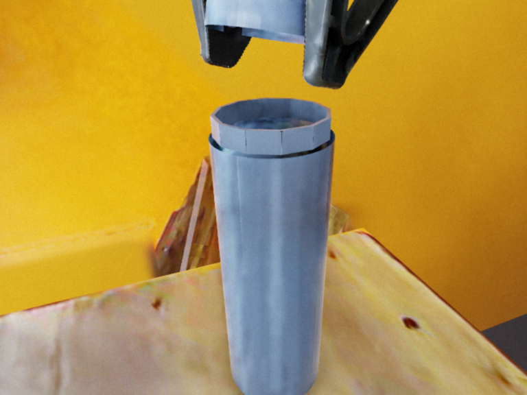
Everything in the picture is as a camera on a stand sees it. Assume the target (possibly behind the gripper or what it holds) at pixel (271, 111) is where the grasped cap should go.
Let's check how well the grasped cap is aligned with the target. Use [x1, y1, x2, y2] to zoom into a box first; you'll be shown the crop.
[150, 0, 410, 260]
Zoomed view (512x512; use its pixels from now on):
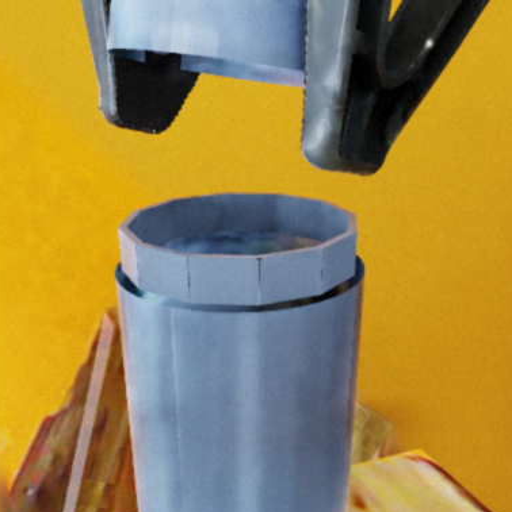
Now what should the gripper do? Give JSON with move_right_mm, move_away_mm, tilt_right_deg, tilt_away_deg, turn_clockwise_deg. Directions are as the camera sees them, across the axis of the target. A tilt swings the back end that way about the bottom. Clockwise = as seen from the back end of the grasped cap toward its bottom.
{"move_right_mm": -1.2, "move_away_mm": -3.7, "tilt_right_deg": -9, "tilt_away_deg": -9, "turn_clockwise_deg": 0}
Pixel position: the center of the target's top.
(238, 220)
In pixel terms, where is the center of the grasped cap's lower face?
(244, 73)
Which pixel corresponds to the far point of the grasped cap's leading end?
(241, 80)
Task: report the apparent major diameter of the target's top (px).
238 px
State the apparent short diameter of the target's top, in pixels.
66 px
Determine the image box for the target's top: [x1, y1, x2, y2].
[119, 192, 357, 257]
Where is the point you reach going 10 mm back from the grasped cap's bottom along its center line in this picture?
(253, 6)
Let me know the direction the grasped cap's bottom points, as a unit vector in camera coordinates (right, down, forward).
[-0.14, 0.93, 0.34]
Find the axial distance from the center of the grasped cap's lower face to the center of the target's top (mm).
23.8 mm
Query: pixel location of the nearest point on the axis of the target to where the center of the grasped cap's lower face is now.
(237, 75)
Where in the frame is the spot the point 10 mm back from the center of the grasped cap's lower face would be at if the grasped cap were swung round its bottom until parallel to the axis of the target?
(244, 5)
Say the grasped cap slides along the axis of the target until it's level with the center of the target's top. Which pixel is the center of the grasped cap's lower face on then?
(245, 214)
